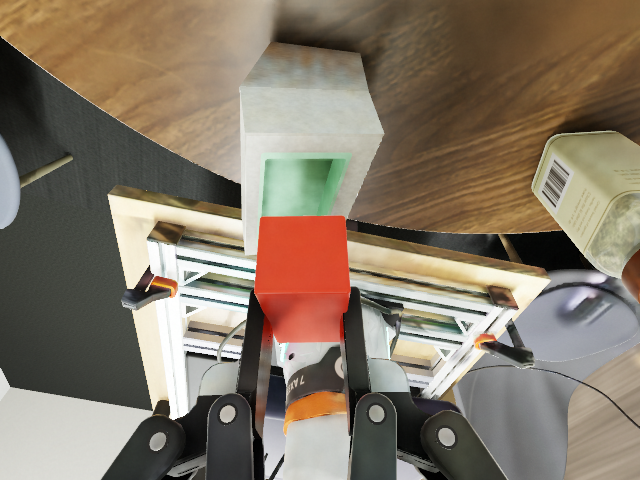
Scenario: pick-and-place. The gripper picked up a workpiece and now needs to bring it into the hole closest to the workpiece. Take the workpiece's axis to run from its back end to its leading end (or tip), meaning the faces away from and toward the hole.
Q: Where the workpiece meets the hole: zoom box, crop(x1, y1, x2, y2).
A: crop(200, 120, 490, 410)
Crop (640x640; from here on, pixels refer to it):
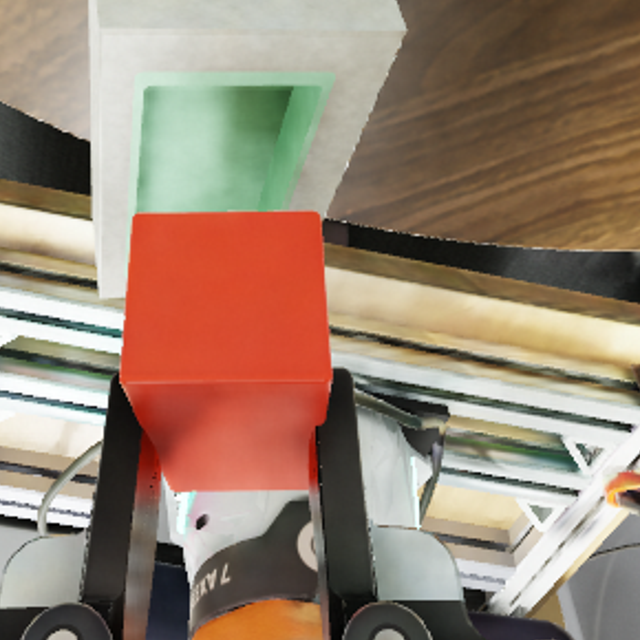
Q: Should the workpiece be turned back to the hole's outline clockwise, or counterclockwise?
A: clockwise
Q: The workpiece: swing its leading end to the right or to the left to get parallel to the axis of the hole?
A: left
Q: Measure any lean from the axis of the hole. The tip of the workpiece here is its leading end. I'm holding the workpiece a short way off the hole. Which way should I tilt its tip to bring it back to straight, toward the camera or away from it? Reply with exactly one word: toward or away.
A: toward
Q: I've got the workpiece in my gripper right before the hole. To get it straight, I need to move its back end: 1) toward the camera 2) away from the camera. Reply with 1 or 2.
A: 2
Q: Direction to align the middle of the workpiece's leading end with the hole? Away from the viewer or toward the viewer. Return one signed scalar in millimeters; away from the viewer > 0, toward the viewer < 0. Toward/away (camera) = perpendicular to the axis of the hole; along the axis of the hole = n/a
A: 0.1
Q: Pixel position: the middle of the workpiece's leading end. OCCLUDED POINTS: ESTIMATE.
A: (234, 298)
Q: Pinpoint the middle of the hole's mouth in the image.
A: (214, 190)
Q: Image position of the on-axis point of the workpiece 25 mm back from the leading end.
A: (233, 428)
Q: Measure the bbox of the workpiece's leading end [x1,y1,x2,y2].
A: [130, 206, 321, 363]
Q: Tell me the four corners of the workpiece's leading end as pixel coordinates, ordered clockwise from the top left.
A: (130, 209), (321, 206), (307, 361), (174, 363)
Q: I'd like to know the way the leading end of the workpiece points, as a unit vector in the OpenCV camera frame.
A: [-0.01, -0.86, 0.51]
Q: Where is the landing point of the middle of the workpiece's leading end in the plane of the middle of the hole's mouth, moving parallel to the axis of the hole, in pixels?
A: (215, 190)
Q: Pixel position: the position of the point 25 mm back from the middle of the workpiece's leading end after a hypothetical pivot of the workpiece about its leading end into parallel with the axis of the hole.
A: (258, 427)
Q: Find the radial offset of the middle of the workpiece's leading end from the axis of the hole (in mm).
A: 0.2 mm
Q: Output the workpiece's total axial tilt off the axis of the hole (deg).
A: 9.9 degrees
